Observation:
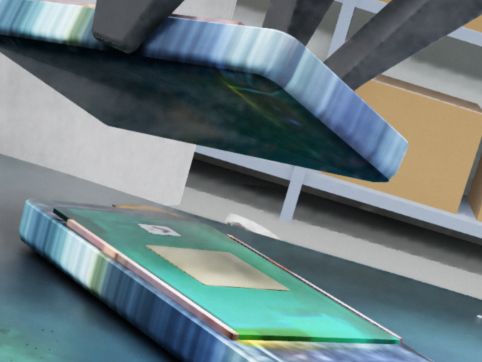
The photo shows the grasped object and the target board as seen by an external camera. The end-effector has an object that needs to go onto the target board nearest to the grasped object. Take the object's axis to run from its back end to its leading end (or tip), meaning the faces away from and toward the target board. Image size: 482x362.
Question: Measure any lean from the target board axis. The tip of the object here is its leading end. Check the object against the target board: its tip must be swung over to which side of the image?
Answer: Right
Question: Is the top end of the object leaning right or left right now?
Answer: Right
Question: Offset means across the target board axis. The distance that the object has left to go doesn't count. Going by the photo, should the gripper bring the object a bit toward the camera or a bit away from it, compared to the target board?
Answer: A bit toward the camera, 20.7 mm.
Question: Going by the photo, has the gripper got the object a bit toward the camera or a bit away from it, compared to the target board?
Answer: A bit away from the camera, 20.7 mm.
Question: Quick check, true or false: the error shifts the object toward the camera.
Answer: False
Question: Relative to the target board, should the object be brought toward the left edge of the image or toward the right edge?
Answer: It should be brought toward the right edge.
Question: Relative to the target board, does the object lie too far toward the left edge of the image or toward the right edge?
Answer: It lies too far toward the left edge.
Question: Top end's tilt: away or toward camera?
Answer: away
